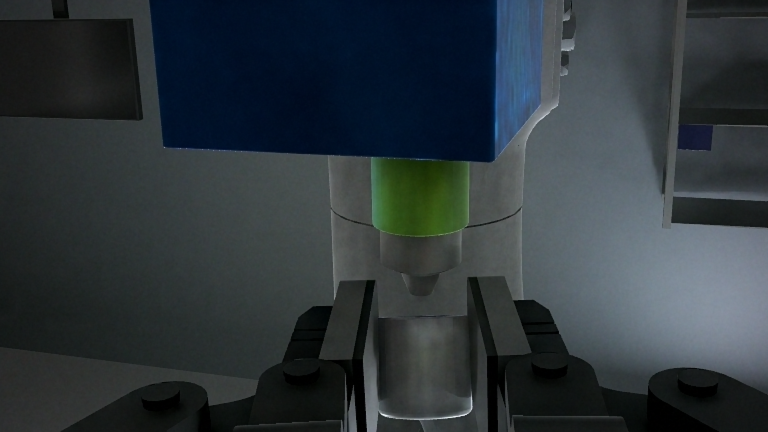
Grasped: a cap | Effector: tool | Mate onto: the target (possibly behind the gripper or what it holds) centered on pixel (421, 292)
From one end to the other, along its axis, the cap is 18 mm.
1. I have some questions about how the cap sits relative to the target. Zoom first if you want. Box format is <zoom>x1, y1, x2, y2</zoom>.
<zoom>350, 232, 550, 432</zoom>
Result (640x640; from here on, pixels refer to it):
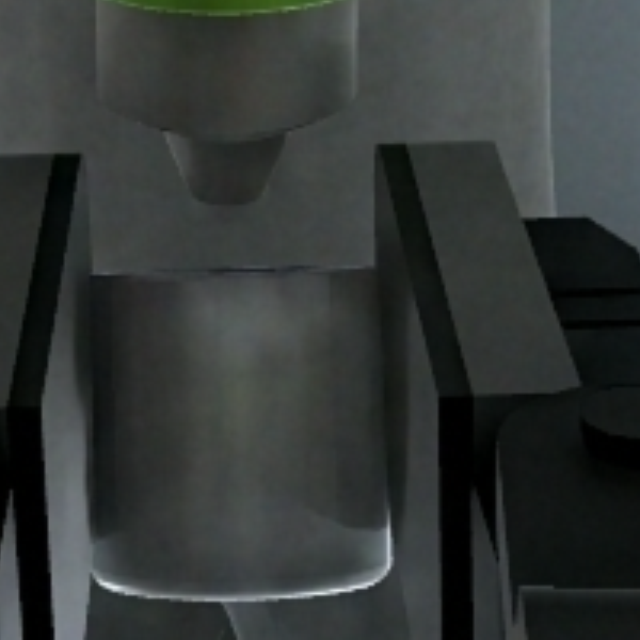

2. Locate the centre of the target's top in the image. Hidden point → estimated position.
(227,192)

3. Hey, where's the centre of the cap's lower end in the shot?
(231,269)

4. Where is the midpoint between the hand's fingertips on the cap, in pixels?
(236,349)

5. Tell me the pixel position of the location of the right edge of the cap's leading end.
(380,266)

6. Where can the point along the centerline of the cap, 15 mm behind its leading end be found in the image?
(239,524)

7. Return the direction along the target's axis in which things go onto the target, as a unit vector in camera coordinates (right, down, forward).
[-0.02, -0.96, -0.28]

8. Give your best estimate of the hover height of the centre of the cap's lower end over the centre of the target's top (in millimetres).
5.0 mm

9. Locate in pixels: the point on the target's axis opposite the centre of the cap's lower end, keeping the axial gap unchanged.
(228,270)

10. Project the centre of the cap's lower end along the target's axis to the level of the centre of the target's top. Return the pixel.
(230,191)

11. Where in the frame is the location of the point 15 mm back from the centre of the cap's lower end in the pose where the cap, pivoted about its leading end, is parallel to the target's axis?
(233,496)

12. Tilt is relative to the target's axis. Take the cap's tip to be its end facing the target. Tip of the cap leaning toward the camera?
No

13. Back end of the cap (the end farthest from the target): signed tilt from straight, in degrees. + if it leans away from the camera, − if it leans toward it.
-21.7°

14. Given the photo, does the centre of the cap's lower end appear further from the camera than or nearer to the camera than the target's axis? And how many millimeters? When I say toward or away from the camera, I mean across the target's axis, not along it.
Further, 0.1 mm

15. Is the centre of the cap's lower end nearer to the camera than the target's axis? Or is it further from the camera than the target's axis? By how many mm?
Further, 0.1 mm
